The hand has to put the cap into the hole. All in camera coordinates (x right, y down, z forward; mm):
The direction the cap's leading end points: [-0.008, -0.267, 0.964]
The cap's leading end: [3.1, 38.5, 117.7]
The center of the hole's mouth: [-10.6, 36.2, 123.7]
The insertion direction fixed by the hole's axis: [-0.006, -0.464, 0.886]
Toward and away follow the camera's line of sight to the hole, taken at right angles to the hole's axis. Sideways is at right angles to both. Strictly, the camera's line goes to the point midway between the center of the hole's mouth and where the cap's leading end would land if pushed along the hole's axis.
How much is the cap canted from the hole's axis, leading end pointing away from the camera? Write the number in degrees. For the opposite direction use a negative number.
12
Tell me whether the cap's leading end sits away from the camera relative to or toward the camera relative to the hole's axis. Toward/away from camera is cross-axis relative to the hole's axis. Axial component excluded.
Toward
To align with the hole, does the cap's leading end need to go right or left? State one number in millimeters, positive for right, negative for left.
-13.6
